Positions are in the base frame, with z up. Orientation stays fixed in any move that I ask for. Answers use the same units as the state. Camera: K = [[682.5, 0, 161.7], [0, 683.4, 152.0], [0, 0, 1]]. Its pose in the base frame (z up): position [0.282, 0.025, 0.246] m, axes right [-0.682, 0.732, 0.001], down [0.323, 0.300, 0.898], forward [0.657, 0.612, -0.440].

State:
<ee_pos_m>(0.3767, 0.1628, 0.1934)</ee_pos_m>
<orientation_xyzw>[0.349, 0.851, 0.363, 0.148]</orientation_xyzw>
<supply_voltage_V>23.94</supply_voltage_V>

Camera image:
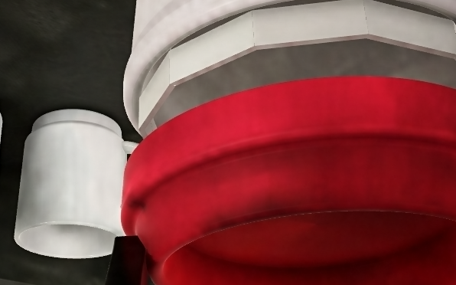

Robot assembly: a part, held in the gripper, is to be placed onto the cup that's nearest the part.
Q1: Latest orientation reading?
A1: [0.349, 0.851, 0.363, 0.148]
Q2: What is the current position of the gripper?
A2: (0.3767, 0.1628, 0.1934)
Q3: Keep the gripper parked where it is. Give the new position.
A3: (0.3767, 0.1628, 0.1934)
